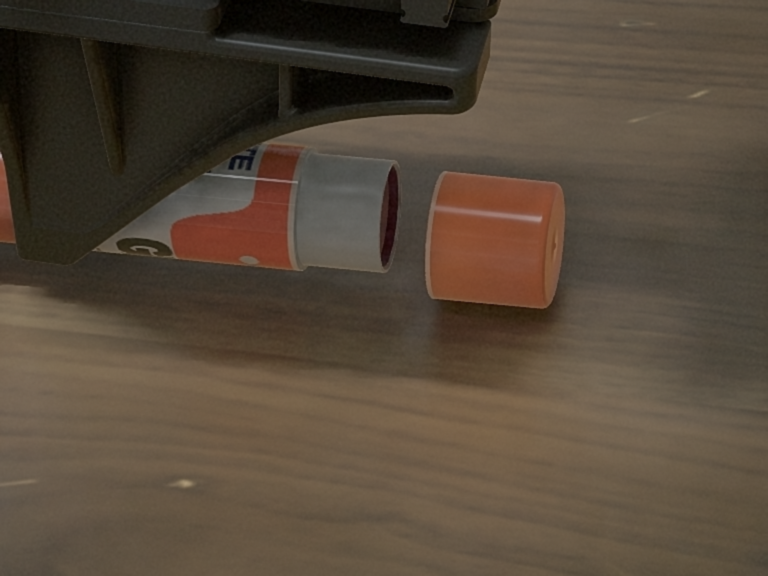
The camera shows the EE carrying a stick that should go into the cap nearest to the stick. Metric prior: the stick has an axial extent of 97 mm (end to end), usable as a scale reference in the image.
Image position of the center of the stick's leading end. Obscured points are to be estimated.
(390, 216)
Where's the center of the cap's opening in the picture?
(438, 234)
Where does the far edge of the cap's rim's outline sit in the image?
(449, 235)
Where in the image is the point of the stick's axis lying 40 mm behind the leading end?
(208, 199)
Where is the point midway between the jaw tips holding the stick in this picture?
(67, 219)
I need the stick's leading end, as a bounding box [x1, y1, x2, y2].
[379, 160, 401, 272]
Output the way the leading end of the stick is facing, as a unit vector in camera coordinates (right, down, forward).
[0.98, 0.10, -0.18]
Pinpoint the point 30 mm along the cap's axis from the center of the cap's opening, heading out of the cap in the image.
(302, 221)
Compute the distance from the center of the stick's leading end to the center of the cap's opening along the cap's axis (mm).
9.9 mm
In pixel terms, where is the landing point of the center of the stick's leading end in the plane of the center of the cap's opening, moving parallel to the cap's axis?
(436, 221)
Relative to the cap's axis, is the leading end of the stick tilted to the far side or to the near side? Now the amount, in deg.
Far side, 1°
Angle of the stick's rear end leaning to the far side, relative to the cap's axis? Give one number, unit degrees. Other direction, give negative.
-1
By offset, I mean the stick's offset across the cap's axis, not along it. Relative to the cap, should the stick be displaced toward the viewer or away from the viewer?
Away from the viewer
